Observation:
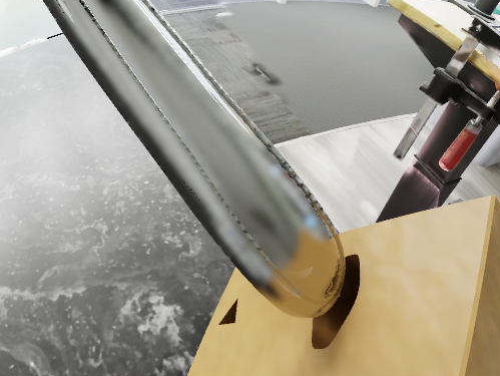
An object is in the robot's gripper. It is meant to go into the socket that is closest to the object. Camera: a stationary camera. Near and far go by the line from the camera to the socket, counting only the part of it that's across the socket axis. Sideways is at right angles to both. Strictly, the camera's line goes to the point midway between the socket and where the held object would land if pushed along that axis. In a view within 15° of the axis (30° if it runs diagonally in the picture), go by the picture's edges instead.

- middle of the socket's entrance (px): (335, 299)
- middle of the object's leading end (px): (333, 296)
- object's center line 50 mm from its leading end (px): (165, 90)
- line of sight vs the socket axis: 55°

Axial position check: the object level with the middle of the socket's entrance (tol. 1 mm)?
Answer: yes
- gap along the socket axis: 0.8 mm
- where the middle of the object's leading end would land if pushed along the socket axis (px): (335, 298)
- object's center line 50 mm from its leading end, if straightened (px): (127, 129)

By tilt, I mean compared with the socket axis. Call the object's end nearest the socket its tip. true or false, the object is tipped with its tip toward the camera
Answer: false

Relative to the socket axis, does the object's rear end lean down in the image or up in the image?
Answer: up
